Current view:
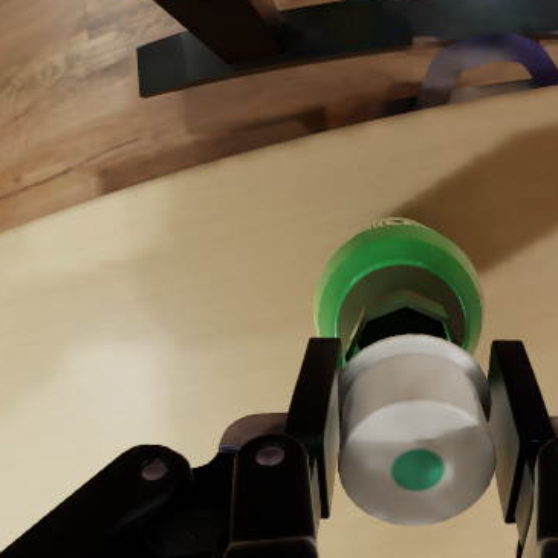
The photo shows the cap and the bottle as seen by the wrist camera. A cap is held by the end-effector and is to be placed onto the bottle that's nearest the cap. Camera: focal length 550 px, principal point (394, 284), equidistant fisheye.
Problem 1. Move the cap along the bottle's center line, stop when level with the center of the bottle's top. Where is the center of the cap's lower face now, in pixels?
(408, 386)

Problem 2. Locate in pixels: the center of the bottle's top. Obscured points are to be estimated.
(404, 360)

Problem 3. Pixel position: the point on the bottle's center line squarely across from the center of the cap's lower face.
(406, 378)

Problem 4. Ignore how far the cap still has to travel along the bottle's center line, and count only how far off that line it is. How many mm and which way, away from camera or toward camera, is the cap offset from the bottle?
6.9 mm away from the camera.

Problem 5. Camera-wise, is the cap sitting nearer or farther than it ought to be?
farther

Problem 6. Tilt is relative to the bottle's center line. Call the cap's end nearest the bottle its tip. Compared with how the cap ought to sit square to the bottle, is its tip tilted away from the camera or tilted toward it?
Toward it

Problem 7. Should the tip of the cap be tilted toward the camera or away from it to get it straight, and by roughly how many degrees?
Away from the camera, 10°

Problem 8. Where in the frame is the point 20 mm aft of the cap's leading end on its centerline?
(417, 459)

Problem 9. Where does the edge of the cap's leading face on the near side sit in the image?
(402, 333)

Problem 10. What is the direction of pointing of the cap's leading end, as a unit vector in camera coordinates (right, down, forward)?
[-0.04, -0.31, 0.95]
